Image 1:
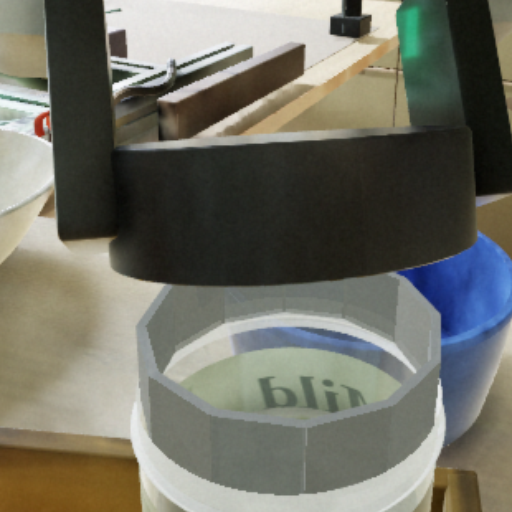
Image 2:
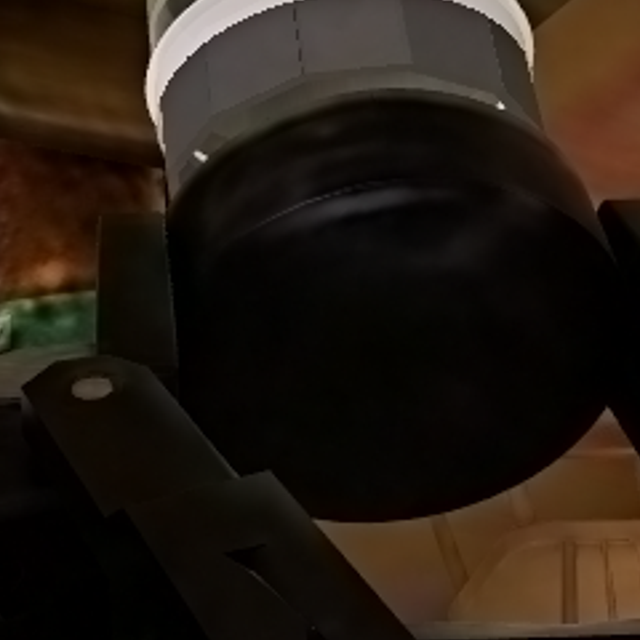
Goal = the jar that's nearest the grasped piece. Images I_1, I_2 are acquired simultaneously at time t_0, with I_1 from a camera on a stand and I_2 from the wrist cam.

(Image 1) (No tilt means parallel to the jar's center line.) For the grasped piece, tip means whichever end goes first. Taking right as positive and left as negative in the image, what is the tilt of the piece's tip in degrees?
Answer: 5°
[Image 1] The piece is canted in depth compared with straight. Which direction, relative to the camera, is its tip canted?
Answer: Toward the camera
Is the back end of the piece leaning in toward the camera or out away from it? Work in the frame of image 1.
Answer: away
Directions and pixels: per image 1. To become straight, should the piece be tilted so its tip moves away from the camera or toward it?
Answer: It should be tilted so its tip moves away from the camera.
